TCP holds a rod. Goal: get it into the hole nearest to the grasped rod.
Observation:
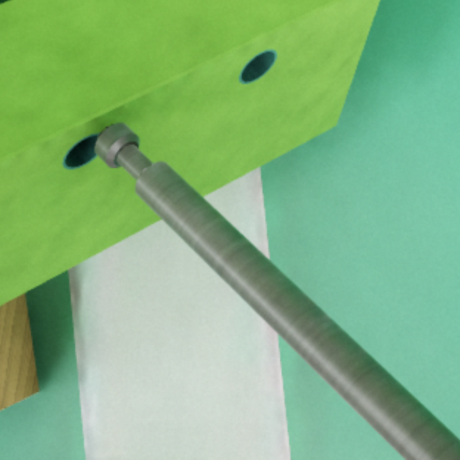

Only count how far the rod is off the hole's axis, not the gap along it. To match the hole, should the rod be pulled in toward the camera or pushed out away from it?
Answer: Pushed out
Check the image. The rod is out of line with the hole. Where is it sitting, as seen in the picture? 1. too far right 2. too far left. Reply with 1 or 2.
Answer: 1
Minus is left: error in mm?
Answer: 4.0 mm
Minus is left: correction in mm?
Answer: -4.0 mm
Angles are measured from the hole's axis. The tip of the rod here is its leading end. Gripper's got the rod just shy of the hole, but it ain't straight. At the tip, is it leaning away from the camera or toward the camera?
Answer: Away
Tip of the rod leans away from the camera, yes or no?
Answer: Yes
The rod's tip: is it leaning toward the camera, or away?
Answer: away
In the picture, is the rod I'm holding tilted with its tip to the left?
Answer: Yes
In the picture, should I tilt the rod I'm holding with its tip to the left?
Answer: No
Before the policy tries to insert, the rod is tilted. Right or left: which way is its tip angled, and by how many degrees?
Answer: Left, 7.4 degrees
